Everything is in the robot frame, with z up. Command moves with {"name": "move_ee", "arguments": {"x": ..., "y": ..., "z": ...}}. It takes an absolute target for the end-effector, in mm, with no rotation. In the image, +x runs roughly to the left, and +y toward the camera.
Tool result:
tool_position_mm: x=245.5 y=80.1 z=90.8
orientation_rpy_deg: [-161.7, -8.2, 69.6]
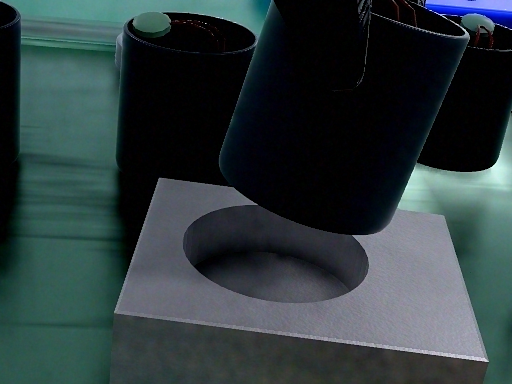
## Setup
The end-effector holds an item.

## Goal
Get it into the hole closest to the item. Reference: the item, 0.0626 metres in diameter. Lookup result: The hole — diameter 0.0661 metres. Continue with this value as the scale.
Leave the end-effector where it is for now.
{"name": "move_ee", "arguments": {"x": 245.5, "y": 80.1, "z": 90.8}}
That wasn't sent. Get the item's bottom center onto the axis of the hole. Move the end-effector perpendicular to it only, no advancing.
{"name": "move_ee", "arguments": {"x": 251.8, "y": 81.8, "z": 90.8}}
